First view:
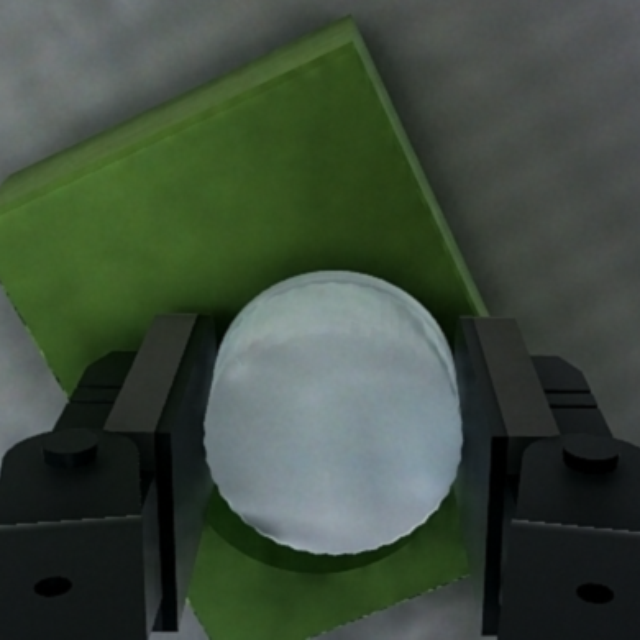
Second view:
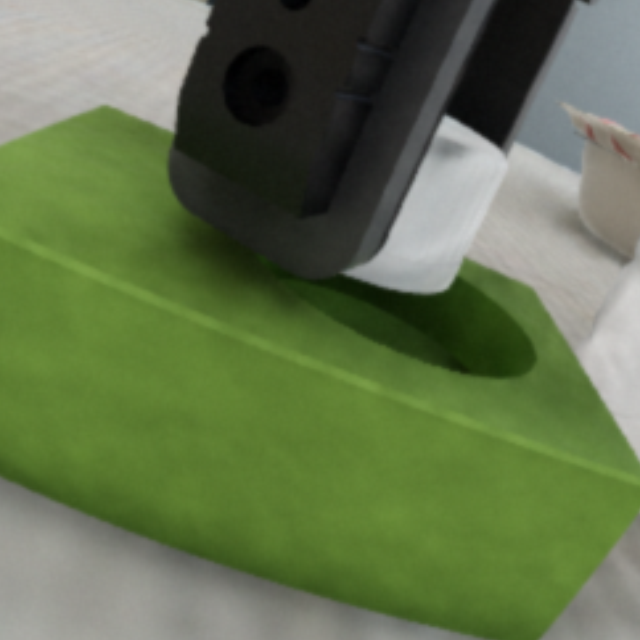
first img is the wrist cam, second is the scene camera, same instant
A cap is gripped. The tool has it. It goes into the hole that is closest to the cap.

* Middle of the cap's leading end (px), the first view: (334, 385)
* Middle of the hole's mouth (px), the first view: (317, 452)
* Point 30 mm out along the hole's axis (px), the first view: (313, 580)
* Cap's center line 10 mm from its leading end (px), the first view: (332, 421)
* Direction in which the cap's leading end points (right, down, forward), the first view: [0.03, -0.35, 0.94]
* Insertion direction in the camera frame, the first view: [0.00, -0.34, 0.94]
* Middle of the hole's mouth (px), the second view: (395, 285)
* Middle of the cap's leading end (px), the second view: (335, 224)
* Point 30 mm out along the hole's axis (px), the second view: (516, 45)
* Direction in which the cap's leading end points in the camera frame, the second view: [-0.44, 0.84, 0.31]
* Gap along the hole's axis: 2 mm
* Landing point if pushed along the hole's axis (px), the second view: (328, 239)
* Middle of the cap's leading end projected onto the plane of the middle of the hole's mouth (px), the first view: (334, 379)
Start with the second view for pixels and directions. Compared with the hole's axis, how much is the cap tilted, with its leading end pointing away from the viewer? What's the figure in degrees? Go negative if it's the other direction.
1.5
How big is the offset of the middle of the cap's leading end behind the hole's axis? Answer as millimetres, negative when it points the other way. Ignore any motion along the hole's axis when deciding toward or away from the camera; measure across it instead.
5
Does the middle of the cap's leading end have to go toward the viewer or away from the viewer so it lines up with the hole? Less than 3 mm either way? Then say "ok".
Toward
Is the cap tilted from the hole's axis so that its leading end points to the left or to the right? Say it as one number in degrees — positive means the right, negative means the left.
-0.2
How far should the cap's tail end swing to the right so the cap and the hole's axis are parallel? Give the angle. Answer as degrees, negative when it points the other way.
-0.2
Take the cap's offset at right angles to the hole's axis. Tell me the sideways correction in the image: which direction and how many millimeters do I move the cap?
Right, 9 mm
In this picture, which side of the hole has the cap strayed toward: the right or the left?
It has strayed toward the left.
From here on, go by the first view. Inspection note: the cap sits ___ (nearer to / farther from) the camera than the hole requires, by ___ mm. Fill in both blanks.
Nearer to, 11 mm
